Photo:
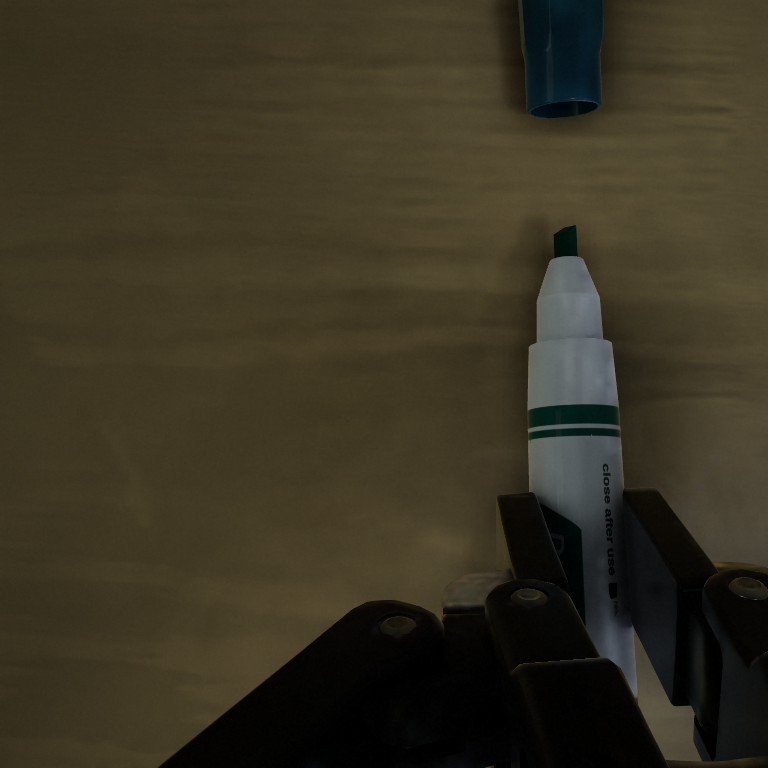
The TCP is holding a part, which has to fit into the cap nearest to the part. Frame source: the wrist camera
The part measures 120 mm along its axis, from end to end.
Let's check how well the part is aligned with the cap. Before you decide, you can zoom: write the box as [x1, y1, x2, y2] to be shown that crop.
[370, 10, 710, 350]
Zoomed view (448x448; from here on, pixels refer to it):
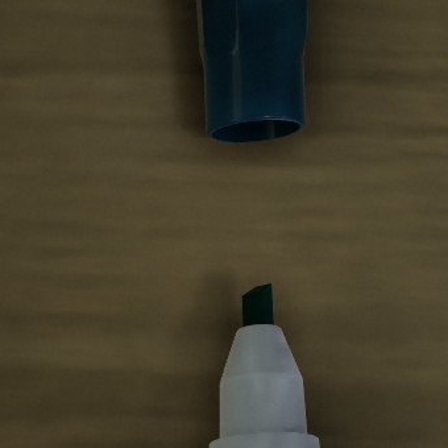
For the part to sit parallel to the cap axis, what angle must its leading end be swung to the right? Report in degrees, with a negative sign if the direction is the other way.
0
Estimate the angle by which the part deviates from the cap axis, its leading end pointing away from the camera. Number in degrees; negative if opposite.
12
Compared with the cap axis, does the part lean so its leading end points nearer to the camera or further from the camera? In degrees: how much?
12° further
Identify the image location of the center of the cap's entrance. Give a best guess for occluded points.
(255, 131)
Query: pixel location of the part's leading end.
(259, 282)
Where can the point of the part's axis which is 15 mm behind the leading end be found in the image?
(263, 380)
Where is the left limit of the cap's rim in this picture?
(211, 135)
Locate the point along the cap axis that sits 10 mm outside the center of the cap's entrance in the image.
(258, 198)
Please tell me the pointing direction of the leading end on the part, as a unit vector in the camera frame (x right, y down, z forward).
[-0.01, -0.99, 0.15]
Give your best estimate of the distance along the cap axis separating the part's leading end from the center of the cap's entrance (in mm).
22.7
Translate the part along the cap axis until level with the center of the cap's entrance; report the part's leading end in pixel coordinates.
(253, 128)
